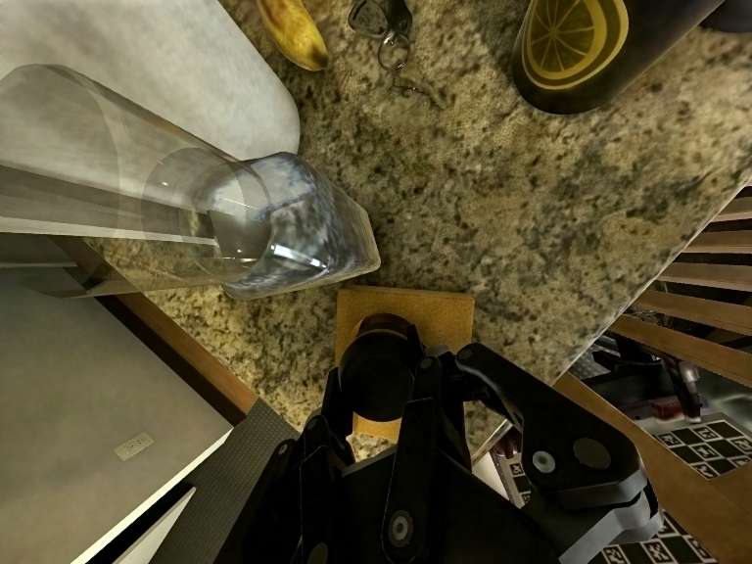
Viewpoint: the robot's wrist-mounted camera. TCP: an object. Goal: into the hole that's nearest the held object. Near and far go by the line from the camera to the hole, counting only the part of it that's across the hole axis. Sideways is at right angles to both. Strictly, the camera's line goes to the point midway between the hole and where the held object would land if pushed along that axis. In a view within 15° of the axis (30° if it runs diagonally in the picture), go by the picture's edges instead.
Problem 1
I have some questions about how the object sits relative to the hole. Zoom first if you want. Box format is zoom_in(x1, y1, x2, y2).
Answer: zoom_in(320, 280, 450, 410)
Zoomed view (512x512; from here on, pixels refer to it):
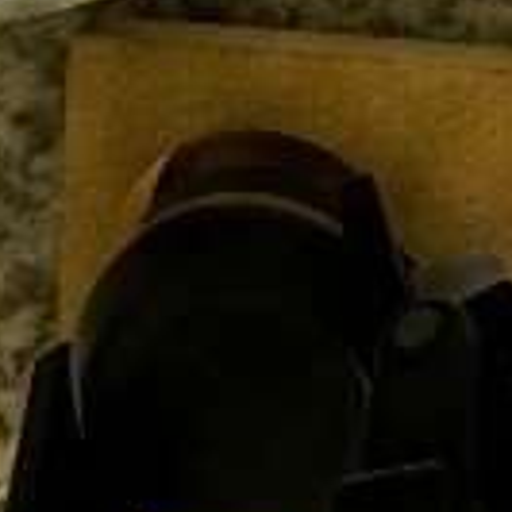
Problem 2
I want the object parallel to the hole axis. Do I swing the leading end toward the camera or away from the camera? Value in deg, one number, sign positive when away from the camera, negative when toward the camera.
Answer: +1
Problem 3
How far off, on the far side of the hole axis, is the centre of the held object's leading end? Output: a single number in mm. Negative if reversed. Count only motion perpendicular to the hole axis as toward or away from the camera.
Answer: +0.2
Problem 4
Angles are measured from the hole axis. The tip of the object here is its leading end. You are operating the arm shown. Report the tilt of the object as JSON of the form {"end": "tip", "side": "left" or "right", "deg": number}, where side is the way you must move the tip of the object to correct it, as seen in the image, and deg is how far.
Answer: {"end": "tip", "side": "right", "deg": 9}
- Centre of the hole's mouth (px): (253, 278)
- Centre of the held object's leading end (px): (249, 287)
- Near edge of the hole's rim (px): (320, 147)
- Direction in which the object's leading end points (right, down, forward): [0.08, -0.16, 0.98]
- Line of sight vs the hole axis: 23 degrees
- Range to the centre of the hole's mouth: 18.3 cm
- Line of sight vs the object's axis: 26 degrees
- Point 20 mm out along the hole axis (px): (232, 321)
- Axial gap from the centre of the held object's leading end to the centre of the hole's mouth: 4.1 mm
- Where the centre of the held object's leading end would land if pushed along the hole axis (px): (253, 279)
